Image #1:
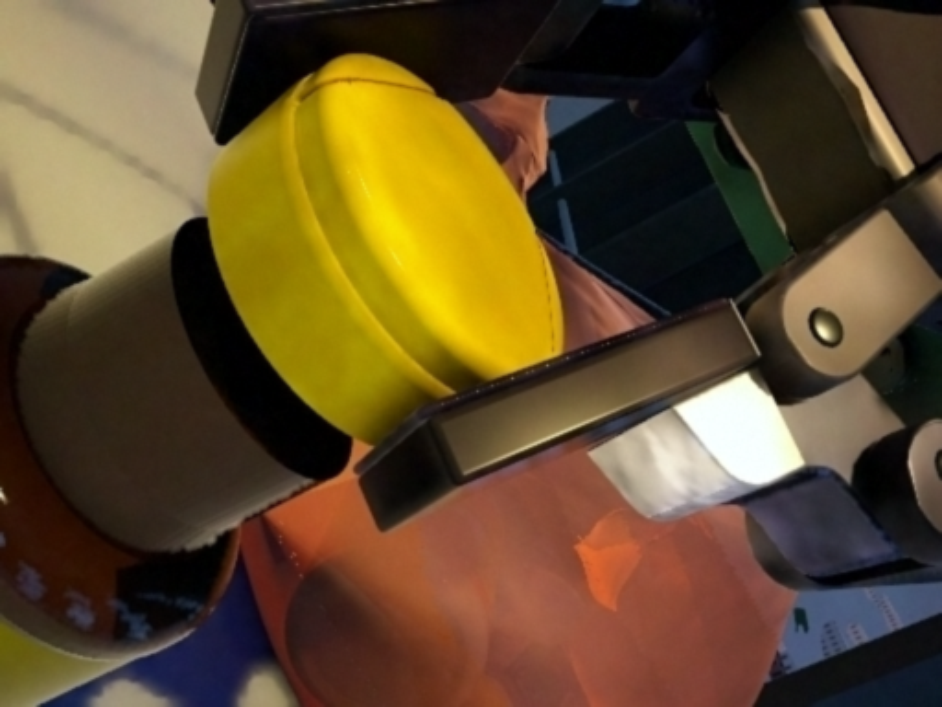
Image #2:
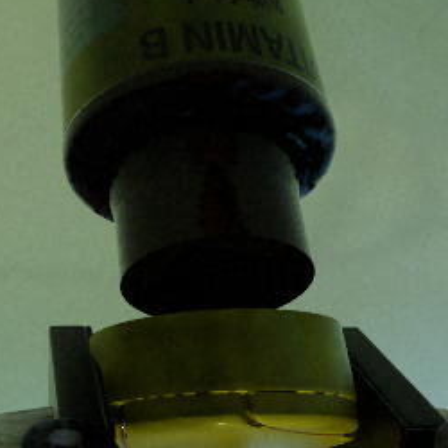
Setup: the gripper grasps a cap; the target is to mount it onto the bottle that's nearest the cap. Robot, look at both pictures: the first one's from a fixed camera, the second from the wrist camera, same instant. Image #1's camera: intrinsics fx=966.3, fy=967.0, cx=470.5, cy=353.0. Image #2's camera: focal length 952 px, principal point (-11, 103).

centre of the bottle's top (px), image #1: (270, 346)
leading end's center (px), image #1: (349, 286)
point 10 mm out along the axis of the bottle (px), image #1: (346, 305)
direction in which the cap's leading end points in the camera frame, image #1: [-0.78, 0.43, 0.45]
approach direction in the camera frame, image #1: [-0.86, 0.44, 0.24]
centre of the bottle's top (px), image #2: (215, 282)
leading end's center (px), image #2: (212, 336)
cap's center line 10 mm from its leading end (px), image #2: (219, 400)
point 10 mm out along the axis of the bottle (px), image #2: (224, 338)
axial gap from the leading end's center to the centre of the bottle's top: 10.5 mm
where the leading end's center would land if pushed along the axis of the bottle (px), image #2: (203, 276)
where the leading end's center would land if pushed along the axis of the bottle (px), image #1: (271, 329)
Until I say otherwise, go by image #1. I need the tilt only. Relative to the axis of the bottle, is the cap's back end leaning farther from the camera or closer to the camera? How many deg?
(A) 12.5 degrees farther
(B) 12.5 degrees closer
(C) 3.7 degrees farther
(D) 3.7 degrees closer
B
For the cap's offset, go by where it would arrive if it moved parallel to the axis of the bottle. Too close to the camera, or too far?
Too far.
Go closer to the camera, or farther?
Closer.
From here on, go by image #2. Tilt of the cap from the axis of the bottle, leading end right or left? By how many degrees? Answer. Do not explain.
1.9 degrees right
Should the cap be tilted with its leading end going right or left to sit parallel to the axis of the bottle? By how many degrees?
1.9 degrees left
